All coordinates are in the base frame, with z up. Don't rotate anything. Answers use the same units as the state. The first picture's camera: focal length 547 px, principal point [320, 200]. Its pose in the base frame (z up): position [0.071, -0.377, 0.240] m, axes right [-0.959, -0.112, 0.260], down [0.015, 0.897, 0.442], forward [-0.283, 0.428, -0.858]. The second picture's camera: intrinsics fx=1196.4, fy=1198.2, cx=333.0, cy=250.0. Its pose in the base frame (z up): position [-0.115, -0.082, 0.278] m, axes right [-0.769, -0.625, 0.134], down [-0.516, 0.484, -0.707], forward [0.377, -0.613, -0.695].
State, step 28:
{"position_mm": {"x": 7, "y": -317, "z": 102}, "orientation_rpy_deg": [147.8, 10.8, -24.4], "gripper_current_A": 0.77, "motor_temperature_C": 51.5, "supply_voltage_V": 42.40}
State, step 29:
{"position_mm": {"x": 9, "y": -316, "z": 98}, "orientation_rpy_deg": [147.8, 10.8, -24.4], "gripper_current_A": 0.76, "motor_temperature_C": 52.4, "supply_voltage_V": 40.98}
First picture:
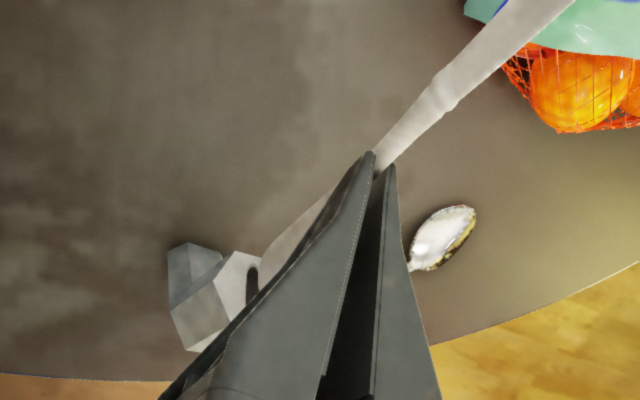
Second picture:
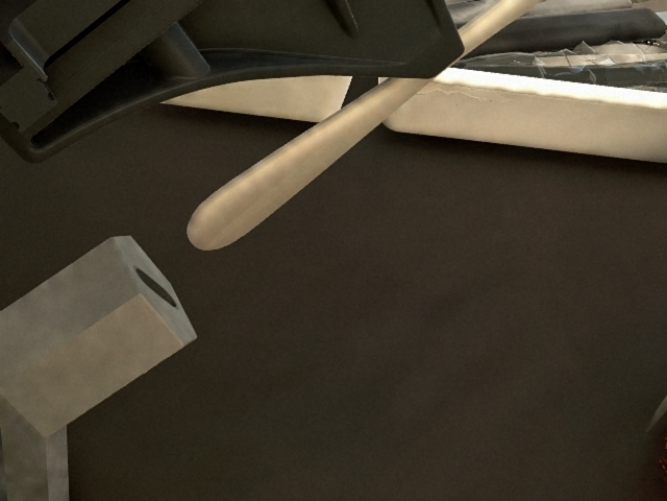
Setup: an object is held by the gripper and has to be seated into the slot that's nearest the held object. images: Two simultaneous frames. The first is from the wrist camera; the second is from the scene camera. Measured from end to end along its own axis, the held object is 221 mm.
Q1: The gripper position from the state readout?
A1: {"x": 9, "y": -316, "z": 98}
